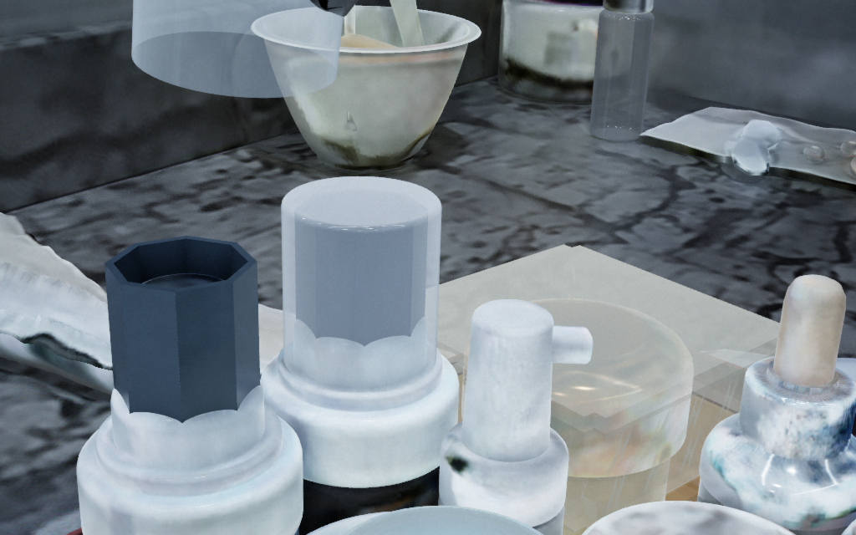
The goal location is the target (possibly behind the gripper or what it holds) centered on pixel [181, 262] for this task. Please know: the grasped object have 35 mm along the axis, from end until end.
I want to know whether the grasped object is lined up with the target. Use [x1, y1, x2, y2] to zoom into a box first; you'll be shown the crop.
[0, 0, 460, 460]
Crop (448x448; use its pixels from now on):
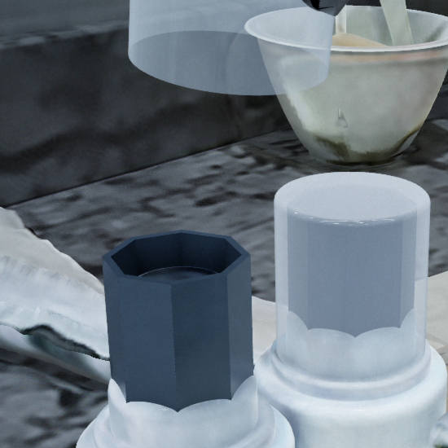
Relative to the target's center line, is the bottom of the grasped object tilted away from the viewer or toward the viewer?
away
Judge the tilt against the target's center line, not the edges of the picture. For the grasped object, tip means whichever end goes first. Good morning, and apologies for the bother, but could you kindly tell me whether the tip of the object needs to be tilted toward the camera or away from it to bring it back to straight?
Toward
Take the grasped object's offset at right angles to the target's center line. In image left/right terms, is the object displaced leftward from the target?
No
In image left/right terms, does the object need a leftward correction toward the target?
Yes
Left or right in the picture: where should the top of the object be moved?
Left
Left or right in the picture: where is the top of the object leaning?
Right
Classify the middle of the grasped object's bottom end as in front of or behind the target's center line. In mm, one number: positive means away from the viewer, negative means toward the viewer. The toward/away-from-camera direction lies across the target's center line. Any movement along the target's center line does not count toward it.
-11.0
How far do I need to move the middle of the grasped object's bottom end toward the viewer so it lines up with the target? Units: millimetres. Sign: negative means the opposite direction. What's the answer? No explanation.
-11.0
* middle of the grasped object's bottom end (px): (229, 60)
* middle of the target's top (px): (176, 255)
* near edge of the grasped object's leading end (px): (232, 94)
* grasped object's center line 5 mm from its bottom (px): (232, 30)
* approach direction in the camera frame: [-0.03, 0.92, 0.38]
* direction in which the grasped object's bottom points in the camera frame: [-0.14, 0.88, 0.45]
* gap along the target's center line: 37.4 mm
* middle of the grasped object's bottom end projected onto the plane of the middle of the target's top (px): (236, 277)
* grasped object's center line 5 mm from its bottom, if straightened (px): (228, 29)
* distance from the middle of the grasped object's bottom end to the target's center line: 14.9 mm
